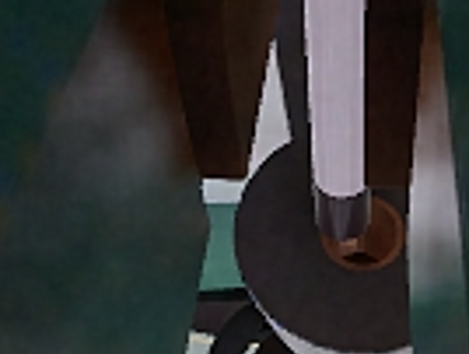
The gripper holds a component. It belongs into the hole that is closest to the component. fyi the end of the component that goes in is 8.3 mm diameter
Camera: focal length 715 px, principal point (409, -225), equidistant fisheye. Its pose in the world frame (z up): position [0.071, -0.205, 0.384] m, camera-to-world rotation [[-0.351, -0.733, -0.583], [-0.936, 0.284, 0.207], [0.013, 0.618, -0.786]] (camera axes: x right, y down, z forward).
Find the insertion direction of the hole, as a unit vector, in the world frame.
[-0.91, 0.42, 0.00]

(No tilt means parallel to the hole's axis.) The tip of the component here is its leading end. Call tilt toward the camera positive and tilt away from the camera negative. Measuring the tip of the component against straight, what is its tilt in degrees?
+21°

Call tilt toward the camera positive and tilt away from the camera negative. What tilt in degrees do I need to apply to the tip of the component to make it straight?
-21°

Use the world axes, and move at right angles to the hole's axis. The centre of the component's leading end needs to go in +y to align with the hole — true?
no

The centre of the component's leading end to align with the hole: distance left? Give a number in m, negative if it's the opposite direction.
-0.003

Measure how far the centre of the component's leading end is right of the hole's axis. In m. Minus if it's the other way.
-0.003

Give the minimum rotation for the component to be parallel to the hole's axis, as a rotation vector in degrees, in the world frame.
[-9, -19, -1]

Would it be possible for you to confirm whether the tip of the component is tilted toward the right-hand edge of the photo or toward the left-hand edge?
It is tilted toward the right-hand edge.

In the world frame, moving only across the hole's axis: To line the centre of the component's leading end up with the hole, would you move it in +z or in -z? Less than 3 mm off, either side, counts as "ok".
ok
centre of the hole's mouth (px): (362, 232)
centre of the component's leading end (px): (343, 224)
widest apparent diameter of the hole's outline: 71 px
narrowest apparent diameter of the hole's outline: 63 px
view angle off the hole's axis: 15°
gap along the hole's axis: 0.007 m
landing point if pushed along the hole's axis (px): (343, 235)
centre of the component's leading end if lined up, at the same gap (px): (363, 221)
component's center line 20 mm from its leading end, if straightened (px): (342, 185)
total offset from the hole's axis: 0.003 m
